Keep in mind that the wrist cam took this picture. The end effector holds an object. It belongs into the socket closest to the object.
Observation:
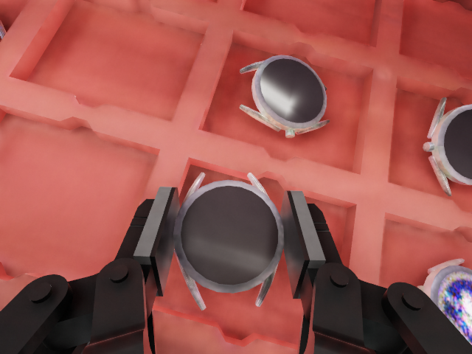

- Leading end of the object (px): (228, 235)
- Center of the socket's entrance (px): (256, 250)
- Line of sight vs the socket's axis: 9°
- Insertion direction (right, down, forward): [-0.08, 0.30, 0.95]
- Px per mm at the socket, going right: 2.1
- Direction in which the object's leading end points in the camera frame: [-0.13, 0.34, 0.93]

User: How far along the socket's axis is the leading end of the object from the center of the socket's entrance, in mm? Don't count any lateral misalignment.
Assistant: Can't tell exactly from nearly end-on: about 7 to 22 mm. A look from the side would settle it.
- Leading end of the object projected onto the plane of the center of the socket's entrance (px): (226, 237)
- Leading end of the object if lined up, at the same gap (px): (260, 249)

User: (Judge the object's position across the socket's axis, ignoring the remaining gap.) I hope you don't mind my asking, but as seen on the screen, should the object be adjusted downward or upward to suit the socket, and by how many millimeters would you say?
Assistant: Downward, 5.8 mm

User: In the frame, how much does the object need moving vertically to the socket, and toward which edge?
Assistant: 5.8 mm, toward the bottom edge

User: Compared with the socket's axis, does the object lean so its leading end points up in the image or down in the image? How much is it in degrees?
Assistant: Down, 2°
